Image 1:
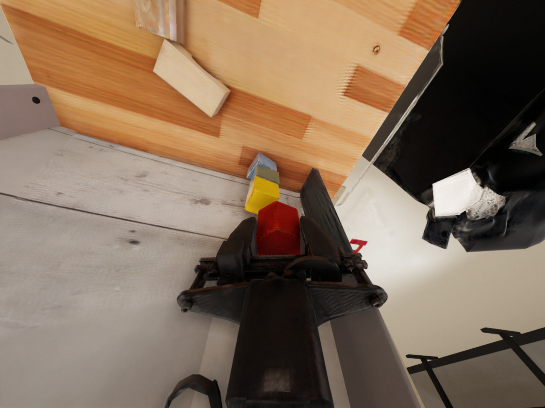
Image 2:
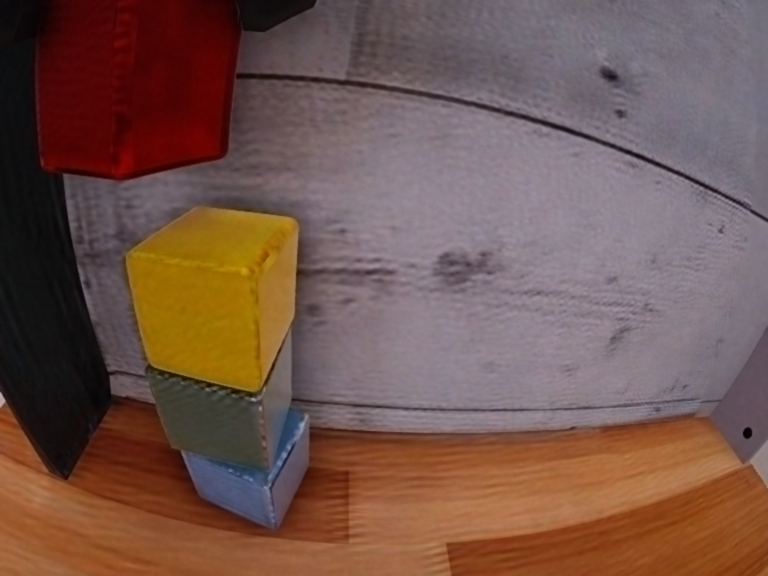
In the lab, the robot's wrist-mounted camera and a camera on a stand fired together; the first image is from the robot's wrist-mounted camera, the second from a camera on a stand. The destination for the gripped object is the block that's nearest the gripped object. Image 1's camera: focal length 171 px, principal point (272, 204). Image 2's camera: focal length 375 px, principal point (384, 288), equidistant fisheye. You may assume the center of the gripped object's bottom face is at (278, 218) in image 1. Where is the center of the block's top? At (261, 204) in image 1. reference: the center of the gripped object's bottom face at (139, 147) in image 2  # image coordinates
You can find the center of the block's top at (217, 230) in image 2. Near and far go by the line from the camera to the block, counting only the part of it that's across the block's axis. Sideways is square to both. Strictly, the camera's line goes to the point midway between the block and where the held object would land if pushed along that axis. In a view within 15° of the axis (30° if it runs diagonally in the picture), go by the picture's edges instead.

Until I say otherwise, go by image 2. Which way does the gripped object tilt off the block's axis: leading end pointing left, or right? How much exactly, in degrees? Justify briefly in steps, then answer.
Leading end at (139, 147)
20 mm back along its center line: (142, 50)
If it were straight, that would be at (142, 50)
The difference has a component of 0.9 px right
At about 4.89 px/mm, that's 0.9 / 4.89 = 0.2 mm
Its rear end leans asin(0.2 / 20) = 1° that way, so its leading end points left
Answer: Left, 1°
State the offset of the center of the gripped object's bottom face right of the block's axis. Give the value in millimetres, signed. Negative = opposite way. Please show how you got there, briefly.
Leading end at (139, 147), block at (217, 230)
Gap along the axis ≈ 17.3 mm
Pushed straight on, it lands at (144, 226)
Its miss has a component of 73.0 px left
Scale that way ≈ 4.51 px/mm
Offset = 73.0 / 4.51 = 16.2 mm
Answer: -16.2
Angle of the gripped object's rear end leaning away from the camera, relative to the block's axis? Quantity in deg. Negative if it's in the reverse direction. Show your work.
If it were straight, the gripped object would be seen about 82° from end-on
It's seen about 75° from end-on
Its rear end leans 82 - 75 = 7° toward the camera, so its leading end points away from the camera
Answer: -7
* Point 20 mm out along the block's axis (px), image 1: (260, 217)
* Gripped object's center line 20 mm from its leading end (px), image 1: (278, 232)
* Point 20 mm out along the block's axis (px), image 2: (218, 134)
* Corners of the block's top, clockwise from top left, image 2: (124, 250), (193, 204), (298, 217), (256, 270)
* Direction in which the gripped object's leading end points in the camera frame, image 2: [-0.21, 0.81, 0.55]
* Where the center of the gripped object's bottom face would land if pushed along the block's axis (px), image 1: (277, 208)
